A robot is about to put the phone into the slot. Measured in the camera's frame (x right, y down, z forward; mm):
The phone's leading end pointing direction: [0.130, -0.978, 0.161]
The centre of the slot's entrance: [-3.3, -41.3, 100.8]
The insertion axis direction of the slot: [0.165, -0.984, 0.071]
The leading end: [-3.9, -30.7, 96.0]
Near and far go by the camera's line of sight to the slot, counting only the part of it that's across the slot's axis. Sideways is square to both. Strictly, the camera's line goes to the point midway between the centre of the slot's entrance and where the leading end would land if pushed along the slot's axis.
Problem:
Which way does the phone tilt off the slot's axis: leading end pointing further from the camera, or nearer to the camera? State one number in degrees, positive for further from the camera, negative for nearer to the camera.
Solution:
+5
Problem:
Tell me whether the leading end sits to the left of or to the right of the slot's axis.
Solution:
Right
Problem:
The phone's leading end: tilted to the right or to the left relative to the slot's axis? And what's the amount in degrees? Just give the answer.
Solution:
Left, 1°
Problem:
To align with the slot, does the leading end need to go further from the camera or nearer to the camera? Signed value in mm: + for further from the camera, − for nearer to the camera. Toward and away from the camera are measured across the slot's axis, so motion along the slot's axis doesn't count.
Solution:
+4.1
